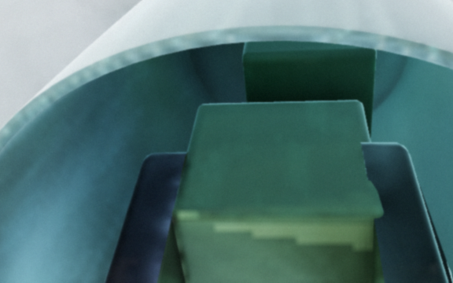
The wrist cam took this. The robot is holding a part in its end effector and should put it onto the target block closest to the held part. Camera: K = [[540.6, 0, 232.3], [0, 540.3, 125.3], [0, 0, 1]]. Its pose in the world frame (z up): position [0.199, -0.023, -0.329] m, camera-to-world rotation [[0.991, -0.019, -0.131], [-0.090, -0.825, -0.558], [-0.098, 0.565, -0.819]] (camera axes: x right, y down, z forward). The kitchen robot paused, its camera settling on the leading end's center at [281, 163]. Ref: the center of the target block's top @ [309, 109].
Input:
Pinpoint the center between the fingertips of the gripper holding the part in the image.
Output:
[279, 199]
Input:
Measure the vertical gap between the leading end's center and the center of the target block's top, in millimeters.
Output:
21.0 mm
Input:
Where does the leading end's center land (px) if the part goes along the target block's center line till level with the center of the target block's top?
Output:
[284, 97]
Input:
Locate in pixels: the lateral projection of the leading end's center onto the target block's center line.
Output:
[311, 176]
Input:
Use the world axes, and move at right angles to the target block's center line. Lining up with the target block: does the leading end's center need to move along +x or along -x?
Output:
+x
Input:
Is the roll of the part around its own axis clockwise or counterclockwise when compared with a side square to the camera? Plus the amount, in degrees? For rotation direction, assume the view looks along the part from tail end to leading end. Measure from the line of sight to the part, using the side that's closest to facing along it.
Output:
counterclockwise, 3°
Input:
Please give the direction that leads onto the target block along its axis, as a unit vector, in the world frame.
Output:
[0.00, 0.00, -1.00]
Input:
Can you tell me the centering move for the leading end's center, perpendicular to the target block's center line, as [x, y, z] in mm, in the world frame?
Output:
[4.9, -2.9, 0.0]
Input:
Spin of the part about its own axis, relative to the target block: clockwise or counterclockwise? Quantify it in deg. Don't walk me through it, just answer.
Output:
0°
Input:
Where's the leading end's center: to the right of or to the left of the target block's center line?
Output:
left
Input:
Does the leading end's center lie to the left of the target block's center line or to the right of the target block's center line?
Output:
left
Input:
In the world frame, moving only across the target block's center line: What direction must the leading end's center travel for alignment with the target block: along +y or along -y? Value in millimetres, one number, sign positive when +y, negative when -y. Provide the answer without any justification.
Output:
-2.9
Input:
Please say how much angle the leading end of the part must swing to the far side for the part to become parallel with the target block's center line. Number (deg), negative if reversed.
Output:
1
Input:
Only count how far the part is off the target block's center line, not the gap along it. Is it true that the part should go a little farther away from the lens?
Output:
Yes
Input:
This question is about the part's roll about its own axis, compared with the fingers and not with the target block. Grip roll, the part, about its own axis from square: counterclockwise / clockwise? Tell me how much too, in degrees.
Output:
0°
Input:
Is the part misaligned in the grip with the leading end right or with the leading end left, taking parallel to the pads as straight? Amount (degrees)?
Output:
right, 1°
